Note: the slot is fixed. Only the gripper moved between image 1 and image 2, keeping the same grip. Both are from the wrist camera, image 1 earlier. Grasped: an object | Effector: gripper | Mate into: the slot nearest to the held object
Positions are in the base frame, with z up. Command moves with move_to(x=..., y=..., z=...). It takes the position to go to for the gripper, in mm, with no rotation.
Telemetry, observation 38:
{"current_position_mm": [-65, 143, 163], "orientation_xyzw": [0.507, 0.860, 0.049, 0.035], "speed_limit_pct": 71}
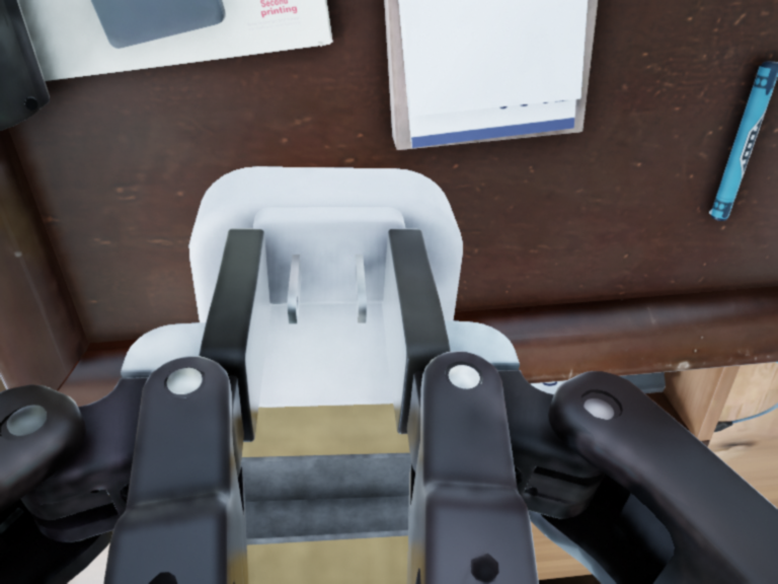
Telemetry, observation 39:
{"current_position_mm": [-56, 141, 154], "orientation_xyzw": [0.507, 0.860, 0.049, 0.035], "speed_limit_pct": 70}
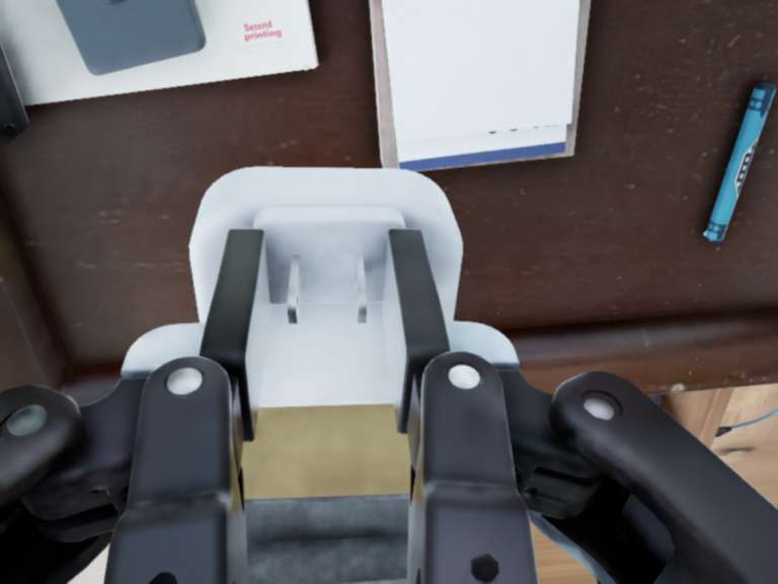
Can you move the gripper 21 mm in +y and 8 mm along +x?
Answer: move_to(x=-48, y=162, z=154)
